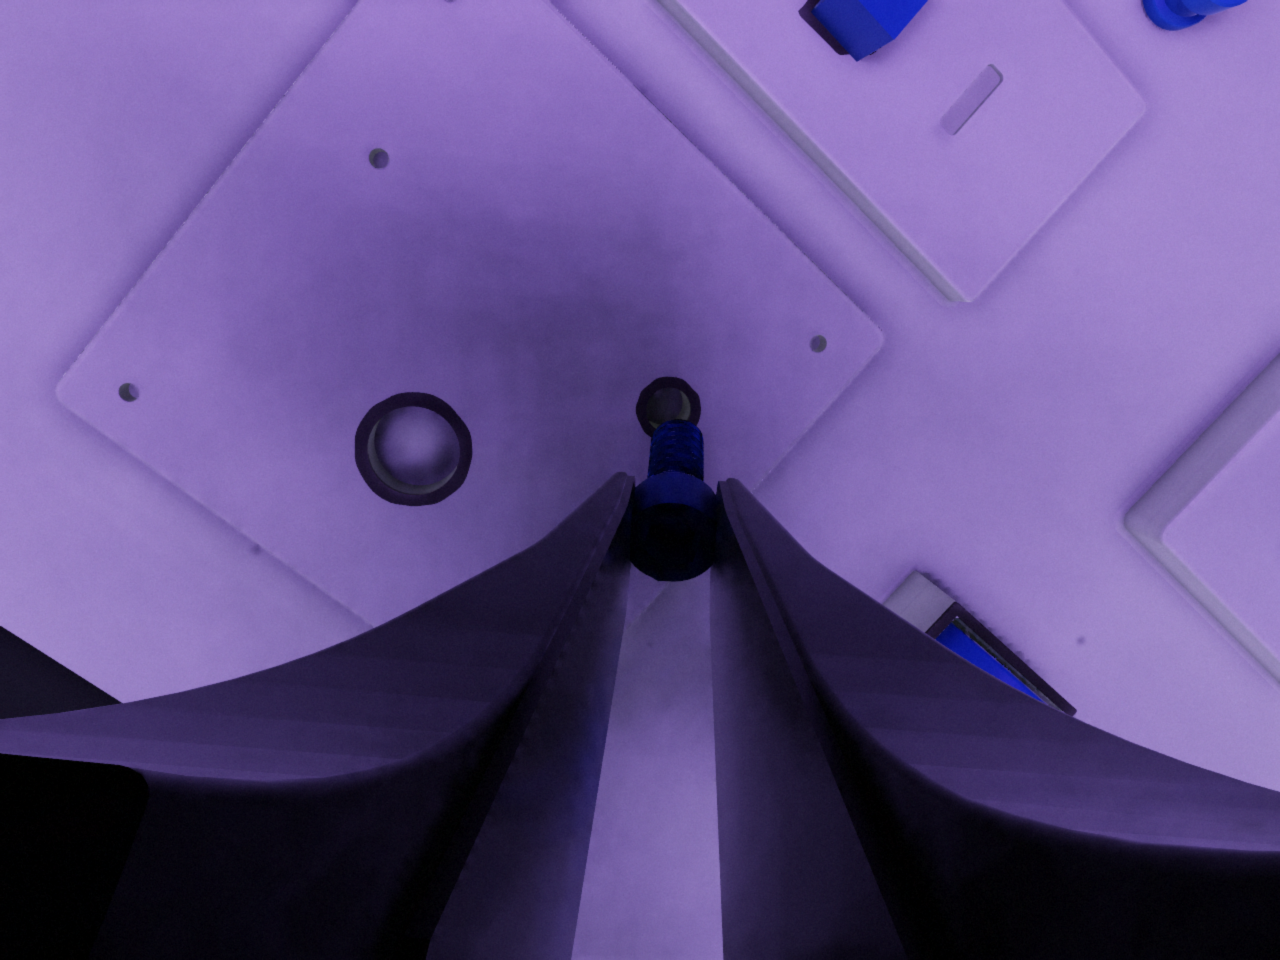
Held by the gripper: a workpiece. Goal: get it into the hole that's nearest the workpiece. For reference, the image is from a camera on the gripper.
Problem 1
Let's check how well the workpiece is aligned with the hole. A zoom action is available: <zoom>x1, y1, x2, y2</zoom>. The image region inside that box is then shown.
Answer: <zoom>540, 330, 780, 570</zoom>
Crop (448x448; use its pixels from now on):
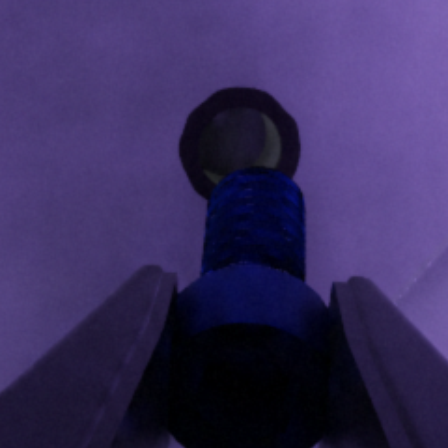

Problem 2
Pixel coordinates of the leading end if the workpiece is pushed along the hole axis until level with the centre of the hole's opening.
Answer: [206, 148]

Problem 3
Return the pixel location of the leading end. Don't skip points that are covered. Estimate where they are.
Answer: [256, 206]

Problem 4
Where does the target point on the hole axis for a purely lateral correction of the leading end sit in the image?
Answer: [297, 207]

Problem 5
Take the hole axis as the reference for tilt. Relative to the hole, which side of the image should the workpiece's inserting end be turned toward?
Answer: Left

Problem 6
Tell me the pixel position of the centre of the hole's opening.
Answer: [240, 149]

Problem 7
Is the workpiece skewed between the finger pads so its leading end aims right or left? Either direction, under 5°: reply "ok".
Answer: ok

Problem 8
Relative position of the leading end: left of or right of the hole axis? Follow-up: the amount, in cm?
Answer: Left, 0.4 cm

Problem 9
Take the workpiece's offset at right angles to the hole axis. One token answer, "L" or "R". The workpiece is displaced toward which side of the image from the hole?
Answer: L

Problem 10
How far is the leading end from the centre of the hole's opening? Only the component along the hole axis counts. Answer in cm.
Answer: Unclear when looking along the axis: about 1.6 to 3.4 cm. A look from the side would help.

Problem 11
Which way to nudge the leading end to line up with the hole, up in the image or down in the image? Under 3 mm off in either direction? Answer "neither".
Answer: neither

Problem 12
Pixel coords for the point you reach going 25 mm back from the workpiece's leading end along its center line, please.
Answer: [247, 373]

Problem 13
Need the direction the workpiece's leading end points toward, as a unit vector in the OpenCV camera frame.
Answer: [0.06, -0.52, 0.85]

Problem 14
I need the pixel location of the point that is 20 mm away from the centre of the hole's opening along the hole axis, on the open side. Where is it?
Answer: [273, 183]

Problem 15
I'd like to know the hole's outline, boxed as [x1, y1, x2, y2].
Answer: [198, 107, 281, 191]

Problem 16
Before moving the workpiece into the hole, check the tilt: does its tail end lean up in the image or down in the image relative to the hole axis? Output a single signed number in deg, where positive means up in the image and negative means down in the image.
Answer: -18

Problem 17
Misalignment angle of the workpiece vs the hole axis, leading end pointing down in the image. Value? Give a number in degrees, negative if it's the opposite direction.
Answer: -18
